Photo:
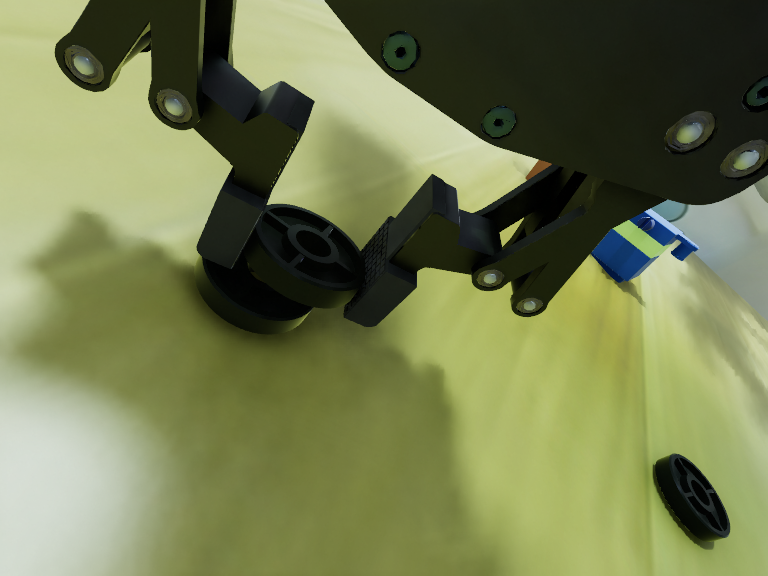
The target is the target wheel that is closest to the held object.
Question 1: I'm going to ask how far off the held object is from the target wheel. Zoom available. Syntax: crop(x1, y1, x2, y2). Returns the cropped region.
crop(100, 140, 390, 430)
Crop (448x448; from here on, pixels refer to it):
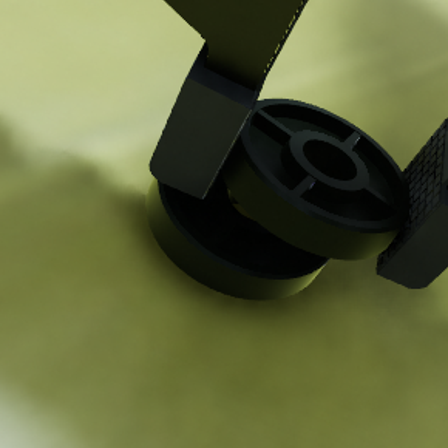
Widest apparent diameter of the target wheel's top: 196 px
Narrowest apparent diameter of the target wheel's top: 129 px

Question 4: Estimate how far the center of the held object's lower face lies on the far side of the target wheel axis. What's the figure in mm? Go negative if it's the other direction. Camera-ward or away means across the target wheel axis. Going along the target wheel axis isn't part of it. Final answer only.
2

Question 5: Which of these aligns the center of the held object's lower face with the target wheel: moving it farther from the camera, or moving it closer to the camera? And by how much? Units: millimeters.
Closer, 2 mm
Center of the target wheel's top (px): (256, 199)

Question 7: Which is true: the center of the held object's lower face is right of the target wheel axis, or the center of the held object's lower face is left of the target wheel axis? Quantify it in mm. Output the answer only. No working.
Right, 6 mm

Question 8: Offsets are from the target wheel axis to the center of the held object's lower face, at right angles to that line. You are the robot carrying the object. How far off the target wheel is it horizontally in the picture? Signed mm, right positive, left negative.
+6 mm
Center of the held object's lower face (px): (310, 191)

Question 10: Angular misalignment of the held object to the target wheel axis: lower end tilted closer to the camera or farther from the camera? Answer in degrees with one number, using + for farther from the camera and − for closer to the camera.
-6
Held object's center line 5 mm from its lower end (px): (326, 165)
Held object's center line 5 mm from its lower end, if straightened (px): (326, 168)
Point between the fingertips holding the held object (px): (311, 184)
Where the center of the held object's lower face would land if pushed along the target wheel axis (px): (294, 214)
